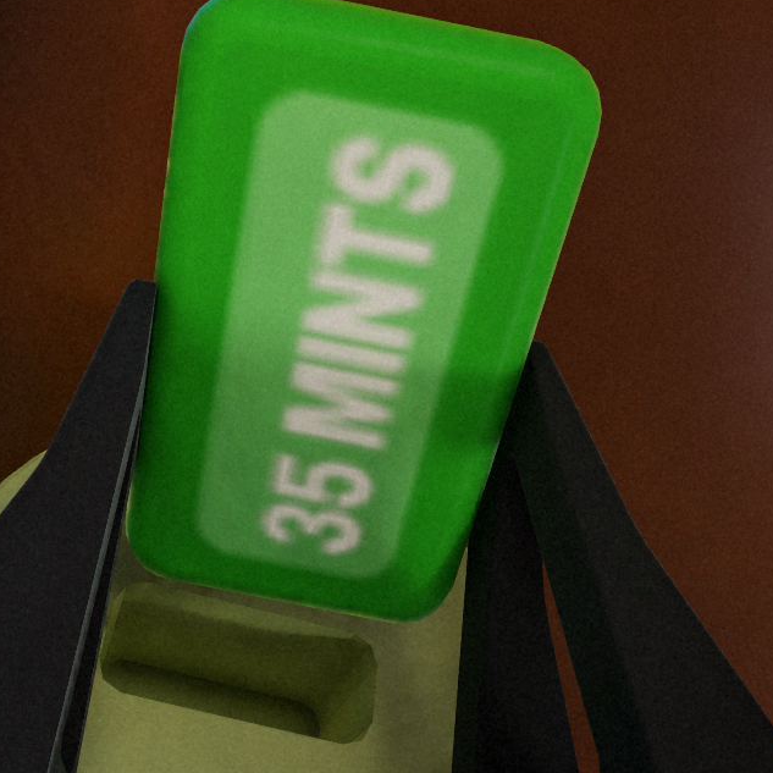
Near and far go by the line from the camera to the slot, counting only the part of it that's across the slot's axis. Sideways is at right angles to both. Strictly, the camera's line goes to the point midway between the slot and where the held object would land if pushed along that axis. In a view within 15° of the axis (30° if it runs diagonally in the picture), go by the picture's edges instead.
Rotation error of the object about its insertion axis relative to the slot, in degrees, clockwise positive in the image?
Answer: +2.9
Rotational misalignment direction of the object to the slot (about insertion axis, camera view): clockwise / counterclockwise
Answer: clockwise
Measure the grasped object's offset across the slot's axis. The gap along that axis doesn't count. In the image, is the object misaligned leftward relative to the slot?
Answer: Yes
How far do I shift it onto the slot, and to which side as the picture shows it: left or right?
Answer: 1.5 mm to the right
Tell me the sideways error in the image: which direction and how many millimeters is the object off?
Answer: Left, 1.5 mm
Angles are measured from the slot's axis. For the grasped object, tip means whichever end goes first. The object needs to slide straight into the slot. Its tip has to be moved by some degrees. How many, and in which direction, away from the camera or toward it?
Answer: 23.0 degrees, away from the camera.
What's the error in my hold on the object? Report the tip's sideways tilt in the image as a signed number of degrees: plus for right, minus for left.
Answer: 14.9°
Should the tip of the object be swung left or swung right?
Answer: It should be swung left.
